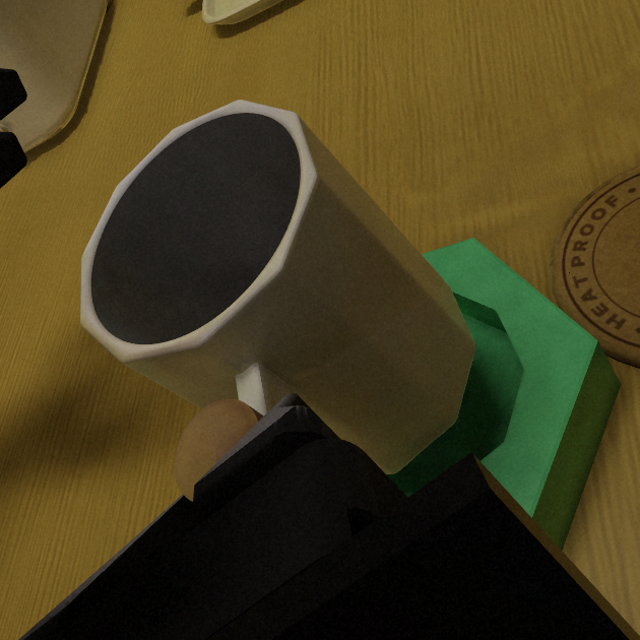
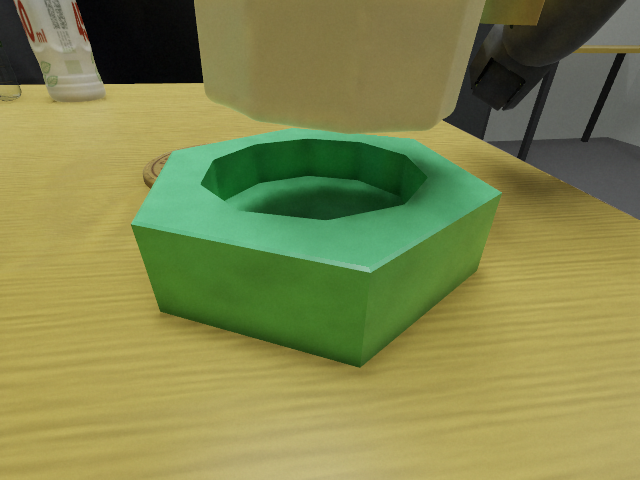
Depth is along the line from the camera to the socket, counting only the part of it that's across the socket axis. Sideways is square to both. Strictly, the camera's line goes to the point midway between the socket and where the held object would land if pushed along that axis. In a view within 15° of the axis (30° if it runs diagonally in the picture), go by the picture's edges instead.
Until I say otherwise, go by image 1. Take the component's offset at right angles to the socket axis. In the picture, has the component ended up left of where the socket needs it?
Yes
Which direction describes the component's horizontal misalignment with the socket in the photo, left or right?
Left
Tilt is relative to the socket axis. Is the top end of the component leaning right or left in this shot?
Left.
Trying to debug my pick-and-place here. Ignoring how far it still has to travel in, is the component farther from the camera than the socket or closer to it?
Closer
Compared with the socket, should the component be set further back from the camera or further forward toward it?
Further back
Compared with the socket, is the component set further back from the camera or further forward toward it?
Further forward
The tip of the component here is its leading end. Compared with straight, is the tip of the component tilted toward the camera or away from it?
The tip is tilted 1.8° away from the camera.
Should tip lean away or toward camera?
toward
